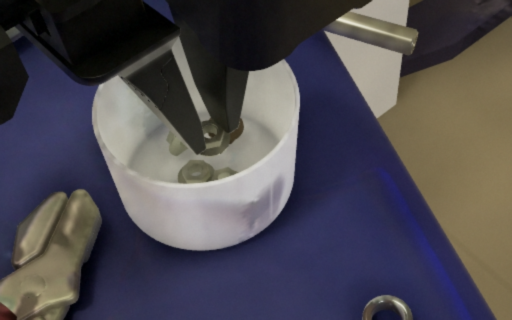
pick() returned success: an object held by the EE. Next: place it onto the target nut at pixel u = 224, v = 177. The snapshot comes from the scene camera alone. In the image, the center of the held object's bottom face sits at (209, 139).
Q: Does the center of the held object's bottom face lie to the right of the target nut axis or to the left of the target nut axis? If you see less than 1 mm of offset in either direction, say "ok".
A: Left
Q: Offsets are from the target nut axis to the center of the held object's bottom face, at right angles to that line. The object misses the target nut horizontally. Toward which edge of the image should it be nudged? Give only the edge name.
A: right
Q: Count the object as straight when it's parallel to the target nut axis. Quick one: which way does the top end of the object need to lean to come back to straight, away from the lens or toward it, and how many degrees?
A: Away from the lens, 8°
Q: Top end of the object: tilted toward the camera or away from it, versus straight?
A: Toward
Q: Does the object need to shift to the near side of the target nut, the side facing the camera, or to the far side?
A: near
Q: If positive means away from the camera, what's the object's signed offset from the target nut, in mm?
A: +4 mm
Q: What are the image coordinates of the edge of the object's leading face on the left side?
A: (189, 141)
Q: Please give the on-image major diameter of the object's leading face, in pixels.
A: 41
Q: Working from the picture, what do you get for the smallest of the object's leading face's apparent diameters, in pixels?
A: 35
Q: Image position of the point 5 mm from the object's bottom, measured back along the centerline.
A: (209, 131)
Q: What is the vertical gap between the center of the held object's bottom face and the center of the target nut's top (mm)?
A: 19
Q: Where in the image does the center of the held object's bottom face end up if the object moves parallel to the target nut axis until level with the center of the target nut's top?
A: (214, 169)
